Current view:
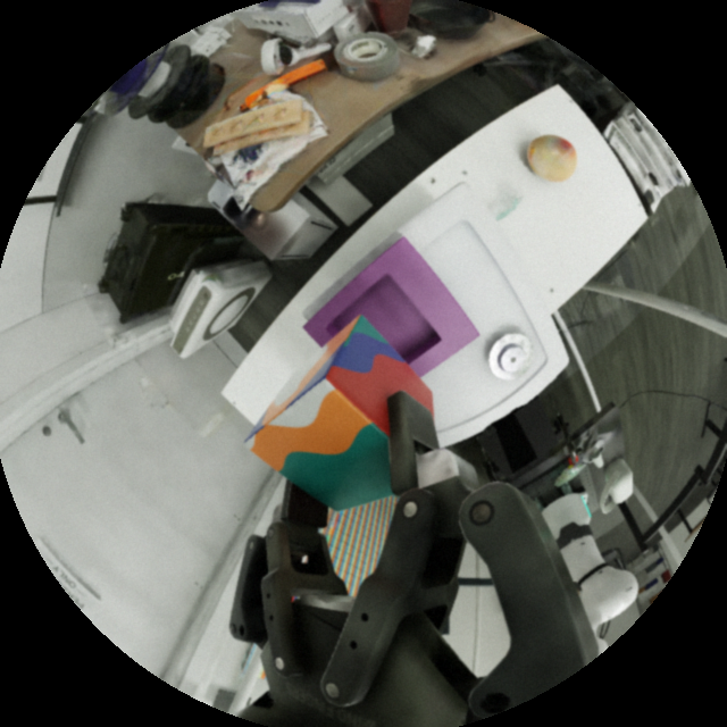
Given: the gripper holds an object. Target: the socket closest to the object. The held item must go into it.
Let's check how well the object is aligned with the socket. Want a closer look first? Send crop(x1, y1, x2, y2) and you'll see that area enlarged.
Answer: crop(150, 160, 490, 500)
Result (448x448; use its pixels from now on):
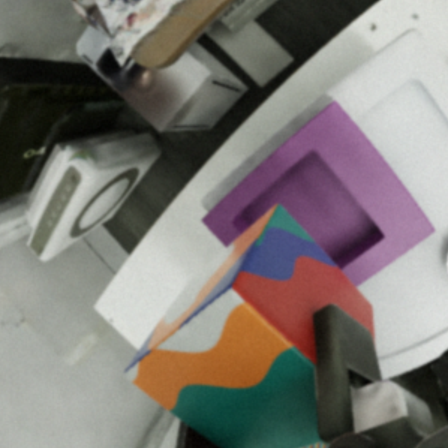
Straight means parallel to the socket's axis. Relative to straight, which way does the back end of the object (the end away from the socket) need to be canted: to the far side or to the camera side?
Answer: Camera side
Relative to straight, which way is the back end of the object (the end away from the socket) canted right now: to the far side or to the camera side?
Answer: Far side
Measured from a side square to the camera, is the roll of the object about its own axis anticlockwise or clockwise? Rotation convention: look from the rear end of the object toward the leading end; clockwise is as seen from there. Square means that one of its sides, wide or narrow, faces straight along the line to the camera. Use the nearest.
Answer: Clockwise
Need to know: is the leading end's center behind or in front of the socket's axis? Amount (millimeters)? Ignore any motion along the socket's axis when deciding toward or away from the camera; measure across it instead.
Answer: 12.1 mm behind
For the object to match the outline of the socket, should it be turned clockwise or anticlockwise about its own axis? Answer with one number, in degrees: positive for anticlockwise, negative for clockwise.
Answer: -1
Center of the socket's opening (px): (306, 228)
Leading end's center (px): (276, 294)
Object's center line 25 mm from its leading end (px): (263, 333)
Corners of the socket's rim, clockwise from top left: (229, 221), (313, 148), (385, 237), (300, 297)
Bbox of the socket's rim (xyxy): [229, 148, 385, 297]
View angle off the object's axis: 36 deg
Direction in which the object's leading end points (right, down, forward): [0.17, -0.49, 0.86]
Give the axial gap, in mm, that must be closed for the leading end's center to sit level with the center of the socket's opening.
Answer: Hard to tell from this far: probably 43 to 63 mm. A closer look would help.
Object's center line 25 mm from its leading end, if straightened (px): (265, 328)
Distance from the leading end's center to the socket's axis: 12.8 mm
